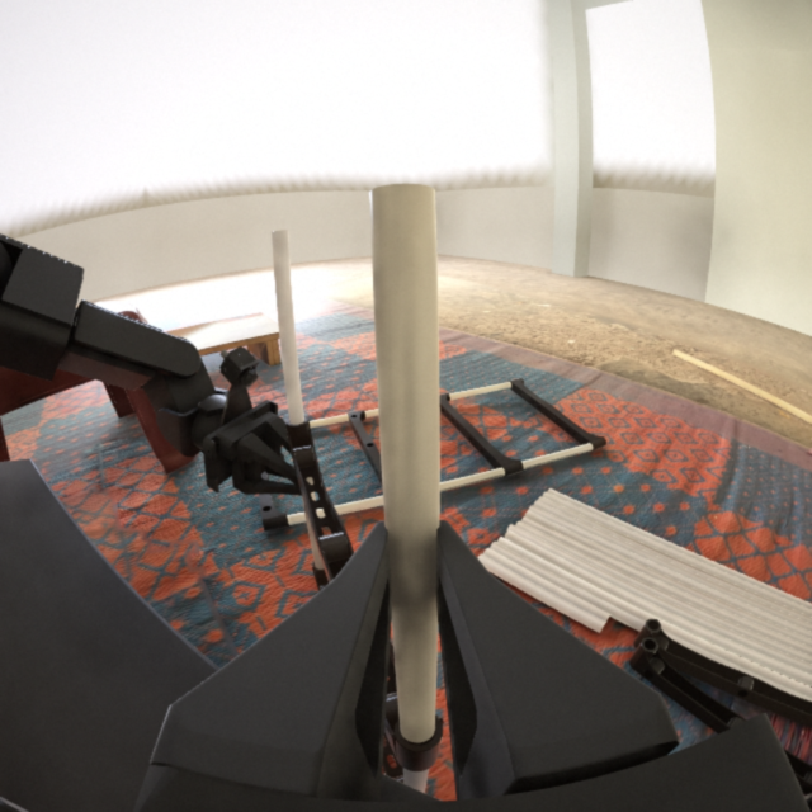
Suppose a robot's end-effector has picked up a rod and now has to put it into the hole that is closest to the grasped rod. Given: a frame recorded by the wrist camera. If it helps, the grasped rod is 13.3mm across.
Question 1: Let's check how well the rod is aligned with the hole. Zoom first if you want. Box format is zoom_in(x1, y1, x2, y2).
zoom_in(350, 640, 480, 770)
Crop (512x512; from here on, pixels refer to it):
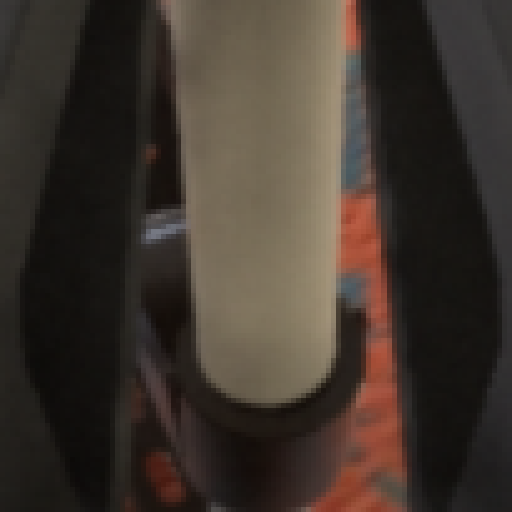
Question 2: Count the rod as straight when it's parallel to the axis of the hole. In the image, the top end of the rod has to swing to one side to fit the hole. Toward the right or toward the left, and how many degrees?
Toward the right, 2°
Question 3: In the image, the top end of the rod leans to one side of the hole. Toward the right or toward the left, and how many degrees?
Toward the left, 2°
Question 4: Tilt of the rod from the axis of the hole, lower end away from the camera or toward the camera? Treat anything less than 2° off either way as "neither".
Toward
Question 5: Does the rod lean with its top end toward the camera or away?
away
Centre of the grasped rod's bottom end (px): [266, 350]
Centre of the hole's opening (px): [270, 356]
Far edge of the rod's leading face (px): [269, 298]
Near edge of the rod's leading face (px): [264, 404]
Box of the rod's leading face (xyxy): [198, 298, 334, 404]
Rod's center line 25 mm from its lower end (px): [263, 224]
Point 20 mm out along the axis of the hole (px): [273, 287]
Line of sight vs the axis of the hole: 20°
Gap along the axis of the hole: 1.7 mm
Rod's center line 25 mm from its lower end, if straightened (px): [270, 258]
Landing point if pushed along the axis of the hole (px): [266, 356]
